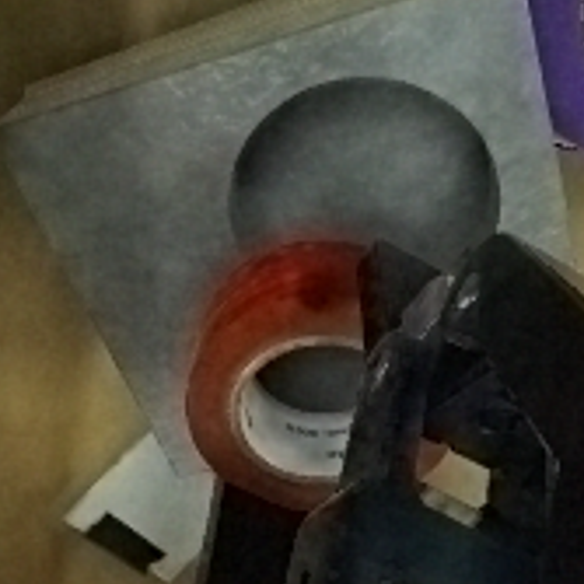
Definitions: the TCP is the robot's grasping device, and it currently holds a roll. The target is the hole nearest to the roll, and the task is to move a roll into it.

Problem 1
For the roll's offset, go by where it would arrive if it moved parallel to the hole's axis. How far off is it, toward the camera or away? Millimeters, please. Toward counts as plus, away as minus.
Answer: -29.0 mm
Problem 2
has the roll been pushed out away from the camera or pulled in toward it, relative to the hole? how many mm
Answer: pushed out away from the camera, 29.0 mm
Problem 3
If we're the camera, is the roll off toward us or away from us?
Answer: away from us
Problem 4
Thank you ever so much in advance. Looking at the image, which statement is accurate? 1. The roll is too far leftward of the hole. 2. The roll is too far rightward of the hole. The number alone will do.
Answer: 1
